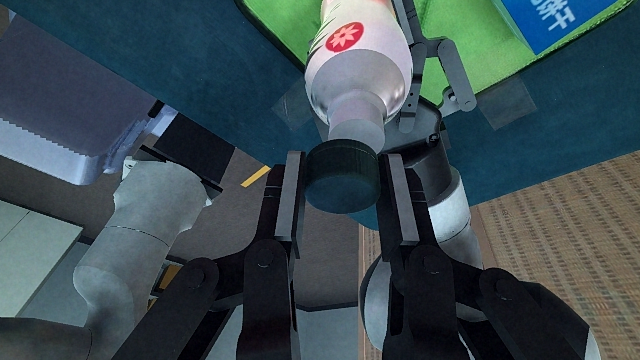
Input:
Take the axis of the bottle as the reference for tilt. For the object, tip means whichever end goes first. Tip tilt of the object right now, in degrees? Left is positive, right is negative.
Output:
+4°
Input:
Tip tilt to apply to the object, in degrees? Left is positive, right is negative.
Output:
-4°
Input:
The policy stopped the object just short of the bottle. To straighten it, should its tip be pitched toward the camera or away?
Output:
Its tip should be pitched away from the camera.
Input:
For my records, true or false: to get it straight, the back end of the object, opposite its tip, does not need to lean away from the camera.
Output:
True
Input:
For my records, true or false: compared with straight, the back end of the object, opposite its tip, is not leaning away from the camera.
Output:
False
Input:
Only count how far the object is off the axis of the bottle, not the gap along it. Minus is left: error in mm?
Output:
-6.3 mm
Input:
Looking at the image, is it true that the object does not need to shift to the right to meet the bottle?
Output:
No
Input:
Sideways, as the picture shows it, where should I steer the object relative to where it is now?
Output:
Further right
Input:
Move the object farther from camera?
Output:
Yes
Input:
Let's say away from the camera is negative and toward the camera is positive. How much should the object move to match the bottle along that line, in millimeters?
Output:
-1.1 mm
